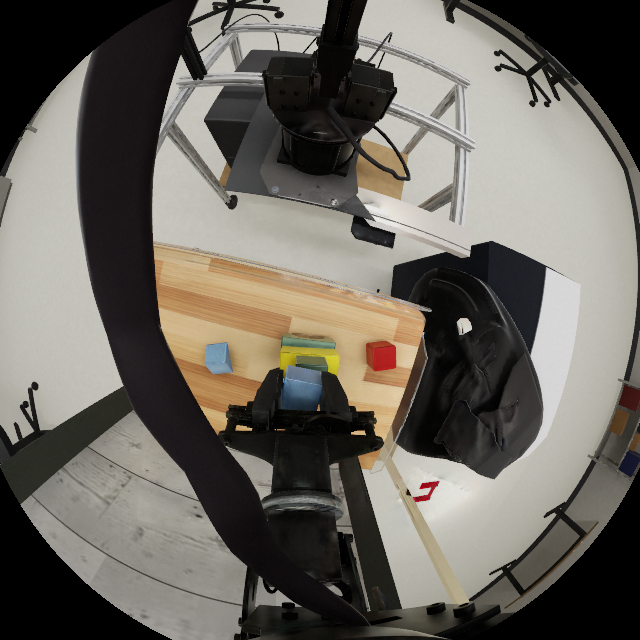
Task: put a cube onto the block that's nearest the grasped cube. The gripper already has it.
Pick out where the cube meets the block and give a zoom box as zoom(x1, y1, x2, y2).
zoom(240, 330, 350, 440)
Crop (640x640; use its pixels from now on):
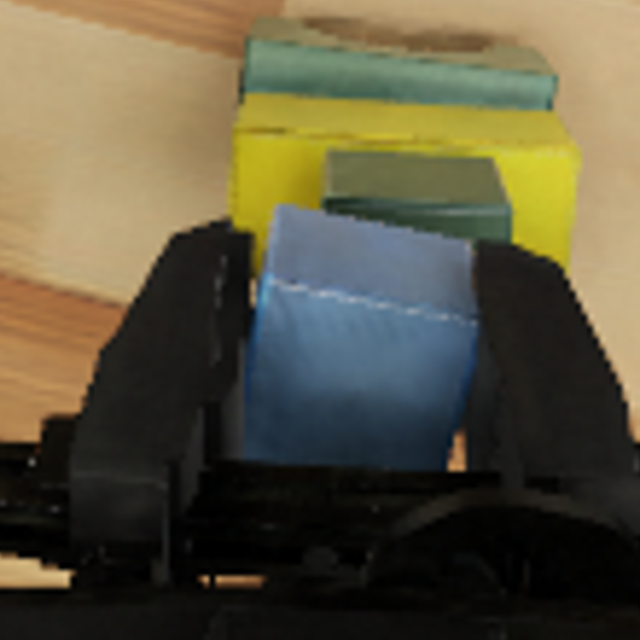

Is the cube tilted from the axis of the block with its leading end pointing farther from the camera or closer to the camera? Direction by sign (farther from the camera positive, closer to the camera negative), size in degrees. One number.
-1

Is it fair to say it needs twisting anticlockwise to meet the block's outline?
Yes

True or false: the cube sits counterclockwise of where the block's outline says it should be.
False.

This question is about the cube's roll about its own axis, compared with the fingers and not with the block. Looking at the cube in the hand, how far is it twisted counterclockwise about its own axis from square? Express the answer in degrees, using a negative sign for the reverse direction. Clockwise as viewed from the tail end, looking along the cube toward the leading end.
-9
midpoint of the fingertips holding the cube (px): (359, 301)
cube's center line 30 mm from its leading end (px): (354, 396)
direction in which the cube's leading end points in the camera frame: [-0.08, -0.13, 0.99]

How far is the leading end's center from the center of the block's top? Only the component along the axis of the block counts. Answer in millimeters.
Can't tell exactly at this size: about 0 to 15 mm. A closer look would help.
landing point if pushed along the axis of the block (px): (352, 295)
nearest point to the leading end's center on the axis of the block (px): (414, 307)
